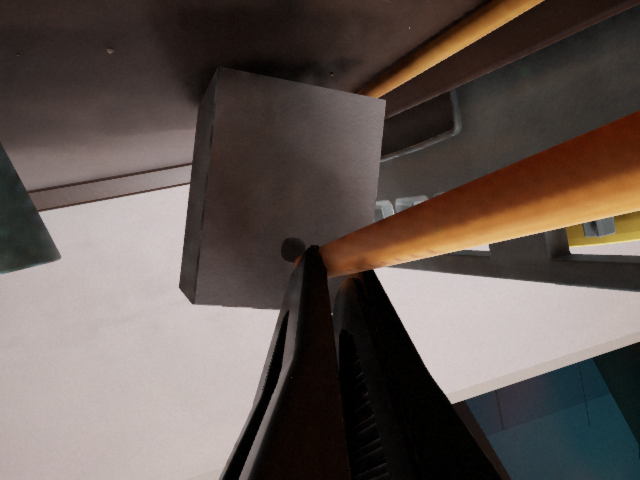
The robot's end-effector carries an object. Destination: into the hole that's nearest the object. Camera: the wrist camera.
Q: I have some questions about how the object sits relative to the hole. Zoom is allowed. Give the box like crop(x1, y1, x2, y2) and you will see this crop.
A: crop(170, 200, 320, 350)
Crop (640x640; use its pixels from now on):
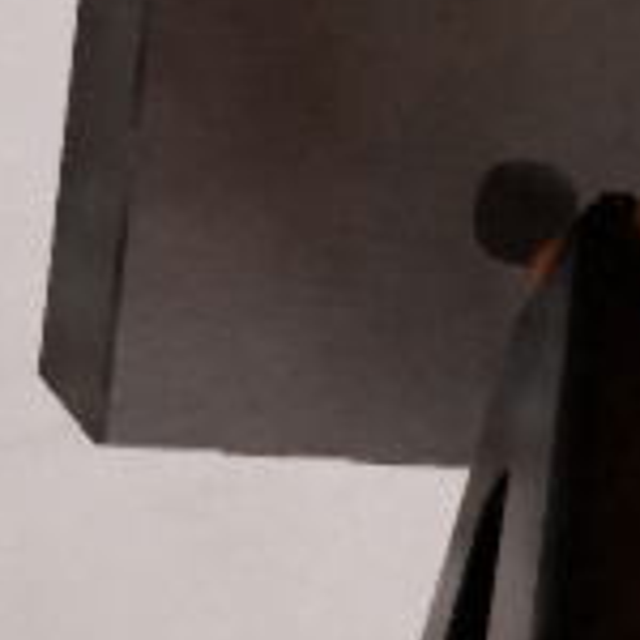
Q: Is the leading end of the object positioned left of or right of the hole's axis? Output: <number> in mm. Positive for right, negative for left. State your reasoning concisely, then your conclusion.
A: Leading end at (577, 293), hole at (526, 213)
Gap along the axis ≈ 32.3 mm
Pushed straight in, it lands at (453, 268)
Its miss has a component of 72.4 px left
Scale that way ≈ 12.81 px/mm
Offset = 72.4 / 12.81 = 5.7 mm
Final answer: -5.7
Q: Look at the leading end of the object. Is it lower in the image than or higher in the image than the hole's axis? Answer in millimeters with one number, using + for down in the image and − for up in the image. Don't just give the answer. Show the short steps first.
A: Leading end at (577, 293), hole at (526, 213)
Gap along the axis ≈ 32.3 mm
Pushed straight in, it lands at (453, 268)
Its miss has a component of 54.6 px down in the image
Scale that way ≈ 13.22 px/mm
Offset = 54.6 / 13.22 = 4.1 mm
Final answer: 4.1
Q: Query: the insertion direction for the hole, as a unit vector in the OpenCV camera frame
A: [-0.31, -0.01, 0.95]
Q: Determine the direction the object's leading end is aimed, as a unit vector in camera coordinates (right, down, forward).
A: [-0.28, 0.13, 0.95]
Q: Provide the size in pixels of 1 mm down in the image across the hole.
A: 13.2
